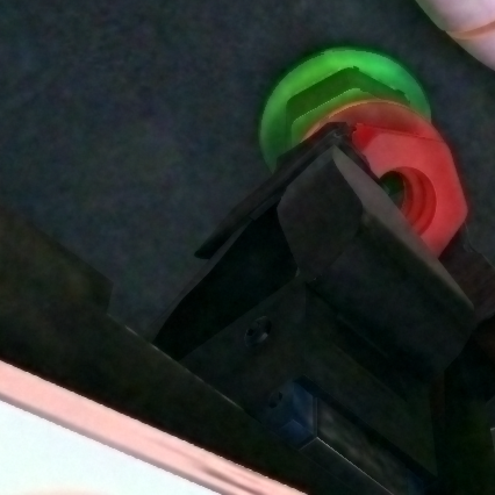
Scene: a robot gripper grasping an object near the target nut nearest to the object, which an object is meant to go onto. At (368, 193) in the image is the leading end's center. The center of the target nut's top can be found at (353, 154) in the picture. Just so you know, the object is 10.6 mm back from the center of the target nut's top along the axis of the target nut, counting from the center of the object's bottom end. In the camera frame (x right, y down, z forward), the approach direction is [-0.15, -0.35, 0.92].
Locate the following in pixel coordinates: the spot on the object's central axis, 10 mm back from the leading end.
(394, 202)
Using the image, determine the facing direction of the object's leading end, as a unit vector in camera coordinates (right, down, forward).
[-0.44, -0.04, 0.90]
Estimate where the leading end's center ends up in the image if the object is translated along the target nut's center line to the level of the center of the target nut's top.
(360, 167)
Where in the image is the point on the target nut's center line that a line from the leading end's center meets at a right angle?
(361, 180)
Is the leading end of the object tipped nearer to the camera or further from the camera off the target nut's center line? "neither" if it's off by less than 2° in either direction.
further
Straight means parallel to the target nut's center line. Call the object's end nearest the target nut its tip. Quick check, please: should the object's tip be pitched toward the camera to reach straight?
Yes
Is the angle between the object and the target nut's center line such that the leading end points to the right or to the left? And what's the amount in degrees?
22° left
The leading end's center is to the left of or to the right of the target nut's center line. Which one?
right
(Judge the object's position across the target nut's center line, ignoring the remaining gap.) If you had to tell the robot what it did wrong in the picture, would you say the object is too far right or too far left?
I'd say it's too far right.
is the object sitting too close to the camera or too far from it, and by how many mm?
too far from the camera, 3.0 mm
